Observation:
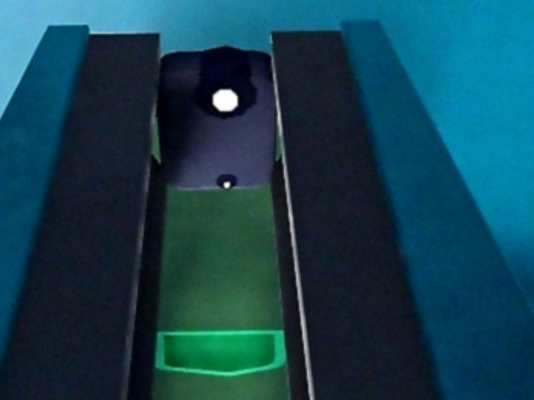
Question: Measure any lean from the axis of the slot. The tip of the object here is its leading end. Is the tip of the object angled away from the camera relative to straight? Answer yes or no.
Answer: yes

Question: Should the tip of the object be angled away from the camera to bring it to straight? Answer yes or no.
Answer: no
